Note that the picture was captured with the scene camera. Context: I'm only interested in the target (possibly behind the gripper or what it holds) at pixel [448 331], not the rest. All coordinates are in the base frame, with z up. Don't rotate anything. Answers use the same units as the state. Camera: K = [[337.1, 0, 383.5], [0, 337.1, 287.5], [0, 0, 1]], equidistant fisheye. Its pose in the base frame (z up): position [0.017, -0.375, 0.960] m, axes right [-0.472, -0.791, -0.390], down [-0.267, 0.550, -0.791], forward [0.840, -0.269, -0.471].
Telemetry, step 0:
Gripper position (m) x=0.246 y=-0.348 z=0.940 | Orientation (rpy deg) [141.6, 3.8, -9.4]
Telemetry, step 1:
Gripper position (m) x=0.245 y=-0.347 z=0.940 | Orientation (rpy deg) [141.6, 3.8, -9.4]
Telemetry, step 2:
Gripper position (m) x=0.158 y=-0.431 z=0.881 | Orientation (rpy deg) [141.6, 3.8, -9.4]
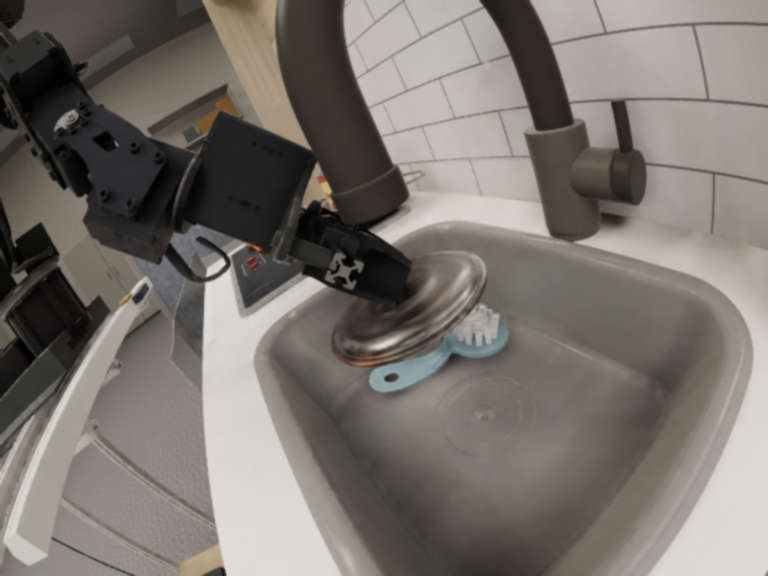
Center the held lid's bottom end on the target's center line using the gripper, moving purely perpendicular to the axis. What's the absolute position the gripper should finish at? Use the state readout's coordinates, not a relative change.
x=0.127 y=-0.433 z=0.881

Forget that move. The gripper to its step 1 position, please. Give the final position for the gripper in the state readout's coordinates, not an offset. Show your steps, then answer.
Now at x=0.158 y=-0.431 z=0.881
Move by x=0.087 y=0.084 z=0.059
x: 0.158 + 0.087 = 0.245
y: -0.431 + 0.084 = -0.347
z: 0.881 + 0.059 = 0.940
Answer: x=0.245 y=-0.347 z=0.940
